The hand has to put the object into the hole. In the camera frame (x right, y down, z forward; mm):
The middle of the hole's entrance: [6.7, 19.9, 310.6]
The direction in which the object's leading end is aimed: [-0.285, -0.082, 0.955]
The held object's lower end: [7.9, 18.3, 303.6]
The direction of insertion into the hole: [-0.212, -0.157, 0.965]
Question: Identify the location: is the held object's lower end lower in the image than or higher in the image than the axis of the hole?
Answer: higher

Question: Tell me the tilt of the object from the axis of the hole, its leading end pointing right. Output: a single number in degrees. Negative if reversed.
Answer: -4

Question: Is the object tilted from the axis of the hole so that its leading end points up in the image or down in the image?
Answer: down
